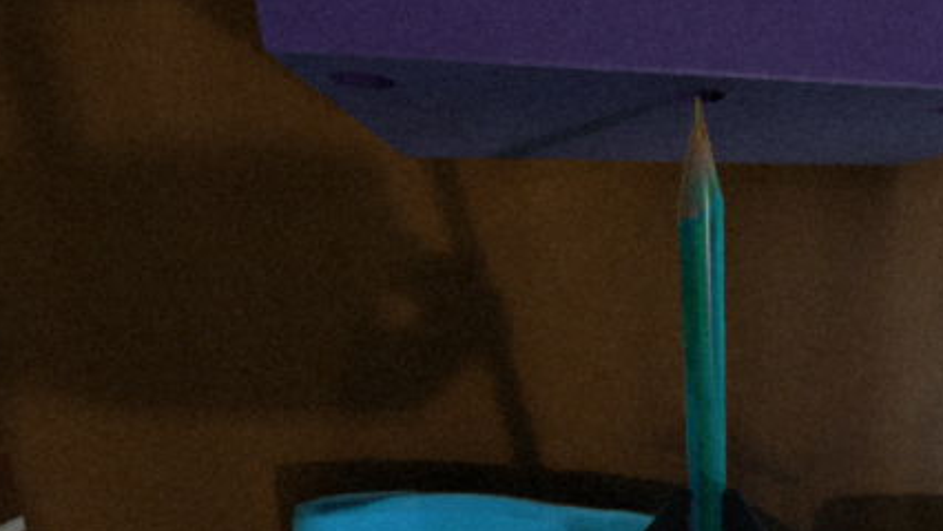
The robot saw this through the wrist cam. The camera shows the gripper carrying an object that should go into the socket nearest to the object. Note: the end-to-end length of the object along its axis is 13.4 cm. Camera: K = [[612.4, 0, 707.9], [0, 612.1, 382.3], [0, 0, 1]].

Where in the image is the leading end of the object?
(697, 96)

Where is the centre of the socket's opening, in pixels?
(699, 97)

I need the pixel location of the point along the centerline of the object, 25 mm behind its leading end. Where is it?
(702, 279)

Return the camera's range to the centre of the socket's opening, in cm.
9.4 cm

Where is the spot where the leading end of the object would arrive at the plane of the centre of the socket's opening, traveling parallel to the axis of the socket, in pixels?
(697, 89)

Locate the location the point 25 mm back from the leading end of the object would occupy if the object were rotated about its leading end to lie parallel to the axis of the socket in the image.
(701, 287)

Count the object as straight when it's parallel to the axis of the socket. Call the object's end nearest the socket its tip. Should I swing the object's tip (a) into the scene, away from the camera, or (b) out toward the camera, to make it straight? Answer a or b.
a

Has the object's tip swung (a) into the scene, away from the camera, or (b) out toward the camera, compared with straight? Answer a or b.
b

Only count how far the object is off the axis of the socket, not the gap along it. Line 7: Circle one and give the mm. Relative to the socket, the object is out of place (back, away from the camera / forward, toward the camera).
Forward, toward the camera, 5 mm

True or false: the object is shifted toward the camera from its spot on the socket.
True

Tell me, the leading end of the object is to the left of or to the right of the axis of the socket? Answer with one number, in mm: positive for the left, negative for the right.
0

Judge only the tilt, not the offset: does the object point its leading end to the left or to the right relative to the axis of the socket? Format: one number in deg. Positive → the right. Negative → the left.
0

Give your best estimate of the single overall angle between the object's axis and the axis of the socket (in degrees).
14
